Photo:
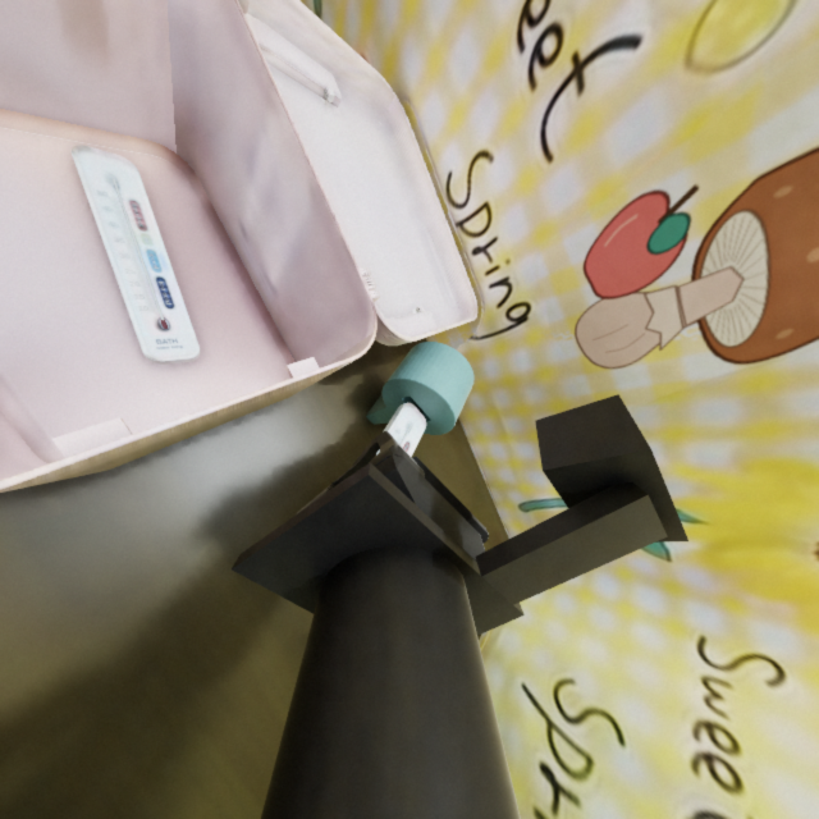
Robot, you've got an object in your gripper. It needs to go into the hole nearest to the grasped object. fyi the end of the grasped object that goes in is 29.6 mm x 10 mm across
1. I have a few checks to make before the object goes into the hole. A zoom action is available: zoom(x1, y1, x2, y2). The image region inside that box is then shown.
zoom(360, 370, 490, 500)
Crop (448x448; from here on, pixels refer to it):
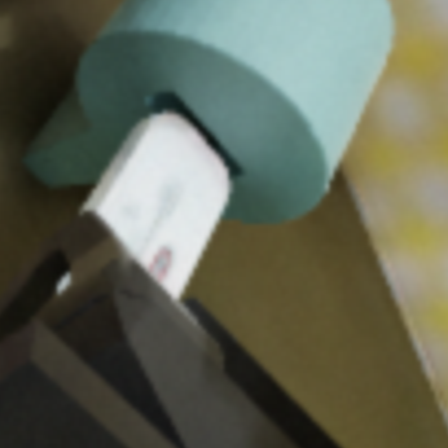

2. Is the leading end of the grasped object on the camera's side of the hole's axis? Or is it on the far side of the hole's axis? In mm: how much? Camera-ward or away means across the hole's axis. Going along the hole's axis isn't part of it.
far side, 2 mm

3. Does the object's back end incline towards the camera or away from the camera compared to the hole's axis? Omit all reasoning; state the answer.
towards

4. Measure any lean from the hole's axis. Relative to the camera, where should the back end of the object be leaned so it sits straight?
Away from the camera

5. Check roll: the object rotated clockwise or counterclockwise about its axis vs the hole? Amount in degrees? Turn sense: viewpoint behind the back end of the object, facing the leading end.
counterclockwise, 2°

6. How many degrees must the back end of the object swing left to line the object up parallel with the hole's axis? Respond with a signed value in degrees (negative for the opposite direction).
1

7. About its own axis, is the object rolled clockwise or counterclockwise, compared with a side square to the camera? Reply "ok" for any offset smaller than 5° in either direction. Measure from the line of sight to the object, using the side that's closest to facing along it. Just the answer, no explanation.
clockwise
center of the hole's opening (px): (195, 136)
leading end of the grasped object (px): (192, 142)
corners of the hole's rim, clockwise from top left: (142, 98), (172, 89), (247, 174), (216, 179)
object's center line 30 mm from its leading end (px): (142, 230)
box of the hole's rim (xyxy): [142, 89, 247, 179]
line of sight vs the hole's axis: 57°
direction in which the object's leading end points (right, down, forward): [0.40, -0.69, 0.60]
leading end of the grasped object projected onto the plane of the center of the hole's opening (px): (193, 140)
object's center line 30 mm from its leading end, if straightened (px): (137, 233)
